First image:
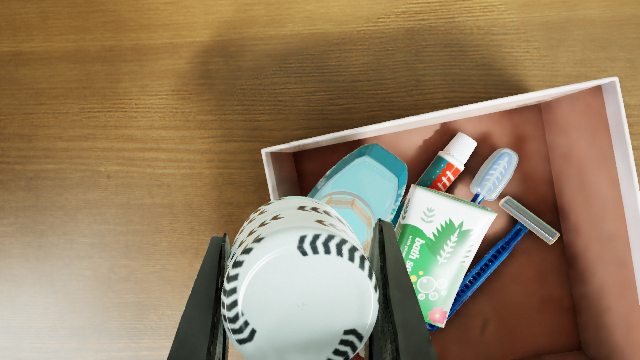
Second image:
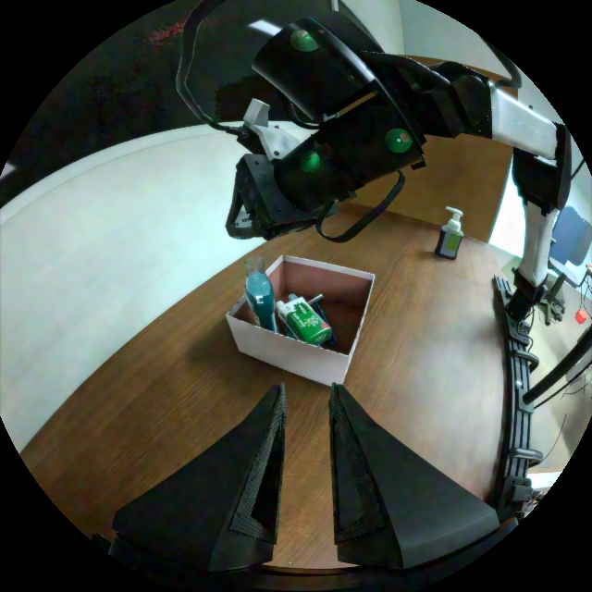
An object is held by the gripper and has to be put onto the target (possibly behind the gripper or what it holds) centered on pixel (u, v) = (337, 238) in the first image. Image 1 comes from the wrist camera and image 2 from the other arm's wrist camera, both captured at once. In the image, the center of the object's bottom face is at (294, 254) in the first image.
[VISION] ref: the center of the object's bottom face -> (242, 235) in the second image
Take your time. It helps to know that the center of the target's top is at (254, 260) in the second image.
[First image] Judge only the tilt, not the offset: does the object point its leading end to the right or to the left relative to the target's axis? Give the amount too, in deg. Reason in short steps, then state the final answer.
Leading end at (294, 254)
30 mm back along its center line: (300, 298)
If it were straight, that would be at (270, 290)
The difference has a component of 29.7 px to the right
At about 4.91 px/mm, that's 29.7 / 4.91 = 6.0 mm
Its back end leans asin(6.0 / 30) = 12° that way, so its leading end points to the left
Answer: 12° left
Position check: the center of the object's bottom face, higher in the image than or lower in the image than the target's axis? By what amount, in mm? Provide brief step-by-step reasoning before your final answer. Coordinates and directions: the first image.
Leading end at (294, 254), target at (337, 238)
Gap along the axis ≈ 39.0 mm
Pushed straight on, it lands at (312, 228)
Its miss has a component of 9.8 px toward the top of the picture
Scale that way ≈ 2.72 px/mm
Offset = 9.8 / 2.72 = 3.6 mm
Answer: 3.6 mm higher
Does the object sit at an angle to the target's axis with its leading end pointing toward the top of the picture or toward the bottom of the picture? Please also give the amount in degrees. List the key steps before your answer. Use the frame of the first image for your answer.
Leading end at (294, 254)
30 mm back along its center line: (300, 298)
If it were straight, that would be at (270, 290)
The difference has a component of 8.1 px toward the bottom of the picture
At about 4.88 px/mm, that's 8.1 / 4.88 = 1.7 mm
Its back end leans asin(1.7 / 30) = 3° that way, so its leading end points toward the top of the picture
Answer: 3° up
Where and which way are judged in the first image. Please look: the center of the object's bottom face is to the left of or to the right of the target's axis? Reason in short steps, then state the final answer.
Leading end at (294, 254), target at (337, 238)
Gap along the axis ≈ 39.0 mm
Pushed straight on, it lands at (312, 228)
Its miss has a component of 24.3 px to the left
Scale that way ≈ 2.74 px/mm
Offset = 24.3 / 2.74 = 8.9 mm
Answer: Left
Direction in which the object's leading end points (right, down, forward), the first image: [-0.10, -0.12, 0.99]
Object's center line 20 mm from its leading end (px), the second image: (243, 219)
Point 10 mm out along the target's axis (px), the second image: (252, 253)
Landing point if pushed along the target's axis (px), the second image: (247, 262)
